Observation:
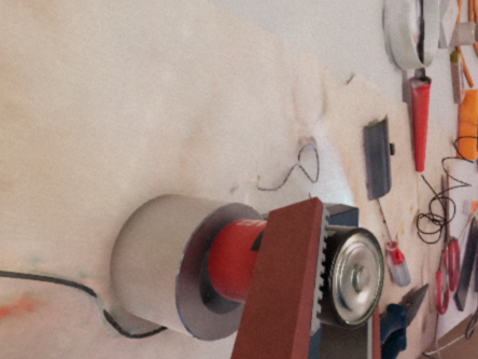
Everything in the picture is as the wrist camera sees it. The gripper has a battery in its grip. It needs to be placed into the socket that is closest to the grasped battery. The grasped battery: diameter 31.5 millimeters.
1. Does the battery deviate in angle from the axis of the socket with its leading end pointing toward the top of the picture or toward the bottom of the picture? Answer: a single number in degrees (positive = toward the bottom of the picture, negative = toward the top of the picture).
+2
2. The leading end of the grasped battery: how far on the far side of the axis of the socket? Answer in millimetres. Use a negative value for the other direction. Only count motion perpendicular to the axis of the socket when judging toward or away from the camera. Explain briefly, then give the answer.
Leading end at [239, 258], socket at [231, 271]
Gap along the axis ≈ 4.7 mm
Pushed straight in, it lands at [231, 256]
Its miss has a component of 3.9 px nearer to the camera
Scale that way ≈ 1.62 px/mm
Offset = 3.9 / 1.62 = 2.4 mm
Answer: -2.4
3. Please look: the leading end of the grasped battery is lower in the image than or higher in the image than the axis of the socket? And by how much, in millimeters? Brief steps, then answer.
Leading end at [239, 258], socket at [231, 271]
Gap along the axis ≈ 4.7 mm
Pushed straight in, it lands at [231, 256]
Its miss has a component of 13.7 px toward the top of the picture
Scale that way ≈ 2.55 px/mm
Offset = 13.7 / 2.55 = 5.4 mm
Answer: higher, 5.4 mm
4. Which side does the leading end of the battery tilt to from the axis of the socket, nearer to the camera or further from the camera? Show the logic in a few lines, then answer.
If it were straight, the battery would be seen about 51° from end-on
It's seen about 41° from end-on
Its tail end leans 51 - 41 = 10° nearer to the camera, so its leading end points further from the camera
Answer: further
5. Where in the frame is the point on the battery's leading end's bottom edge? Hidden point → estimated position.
[229, 299]
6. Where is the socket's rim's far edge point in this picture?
[255, 276]
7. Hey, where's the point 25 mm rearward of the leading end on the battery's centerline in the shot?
[285, 266]
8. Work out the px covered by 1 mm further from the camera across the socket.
1.6
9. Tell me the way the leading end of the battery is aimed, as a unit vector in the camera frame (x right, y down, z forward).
[-0.79, 0.02, 0.62]
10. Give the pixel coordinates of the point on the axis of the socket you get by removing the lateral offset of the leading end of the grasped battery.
[239, 273]
